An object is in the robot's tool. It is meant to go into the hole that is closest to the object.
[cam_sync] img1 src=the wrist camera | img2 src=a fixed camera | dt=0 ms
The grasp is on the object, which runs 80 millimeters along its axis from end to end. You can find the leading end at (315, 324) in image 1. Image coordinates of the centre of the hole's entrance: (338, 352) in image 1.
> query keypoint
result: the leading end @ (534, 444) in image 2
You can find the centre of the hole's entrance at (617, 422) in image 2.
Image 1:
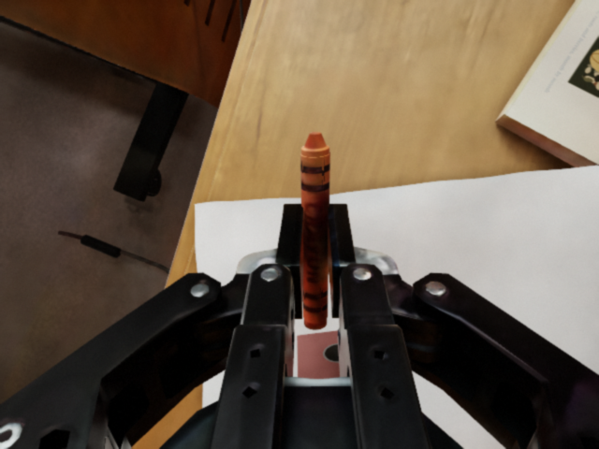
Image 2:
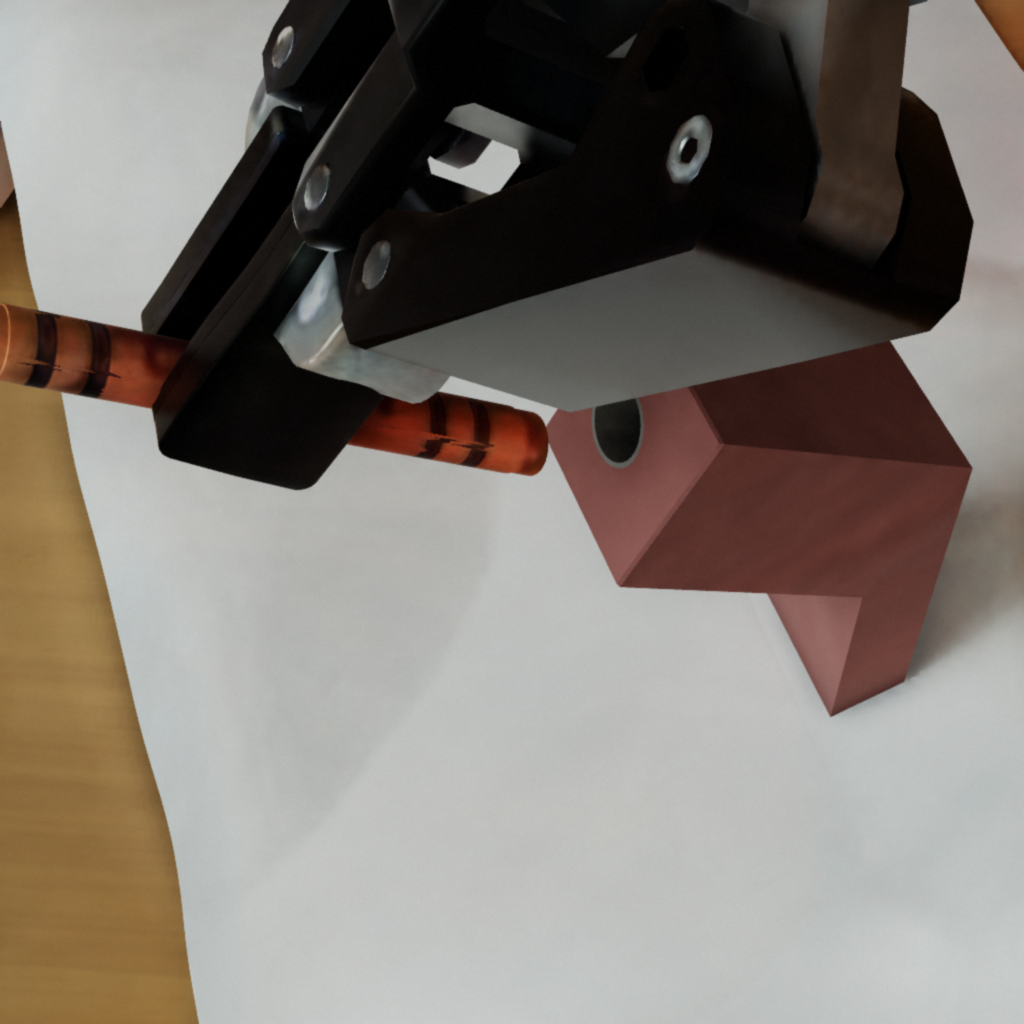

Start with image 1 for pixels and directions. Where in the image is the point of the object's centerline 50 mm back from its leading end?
(315, 216)

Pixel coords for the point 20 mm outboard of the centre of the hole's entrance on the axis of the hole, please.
(334, 316)

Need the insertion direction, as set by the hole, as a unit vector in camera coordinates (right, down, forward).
[0.14, 0.89, 0.44]

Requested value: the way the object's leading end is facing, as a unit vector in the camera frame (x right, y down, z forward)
[0.02, 0.89, 0.45]

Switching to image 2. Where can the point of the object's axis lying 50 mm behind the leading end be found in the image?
(185, 377)

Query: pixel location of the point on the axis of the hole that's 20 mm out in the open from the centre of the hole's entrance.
(500, 410)

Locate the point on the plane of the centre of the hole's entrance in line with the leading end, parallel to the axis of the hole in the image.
(644, 454)

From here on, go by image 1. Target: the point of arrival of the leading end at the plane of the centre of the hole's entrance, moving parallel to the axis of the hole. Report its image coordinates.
(320, 357)

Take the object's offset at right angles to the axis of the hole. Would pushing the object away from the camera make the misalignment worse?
No

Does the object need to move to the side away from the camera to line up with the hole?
Yes

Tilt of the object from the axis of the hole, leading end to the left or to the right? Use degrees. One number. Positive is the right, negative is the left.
-7

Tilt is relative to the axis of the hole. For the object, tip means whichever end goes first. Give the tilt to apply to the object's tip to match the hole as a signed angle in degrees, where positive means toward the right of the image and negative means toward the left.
+7°

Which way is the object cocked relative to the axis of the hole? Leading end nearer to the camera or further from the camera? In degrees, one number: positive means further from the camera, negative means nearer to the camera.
1

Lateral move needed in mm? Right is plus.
8 mm

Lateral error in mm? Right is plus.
-8 mm

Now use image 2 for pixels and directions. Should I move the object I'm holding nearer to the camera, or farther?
I should move it farther.

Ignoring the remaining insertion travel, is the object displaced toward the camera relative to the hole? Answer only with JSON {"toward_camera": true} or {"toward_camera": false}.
{"toward_camera": true}
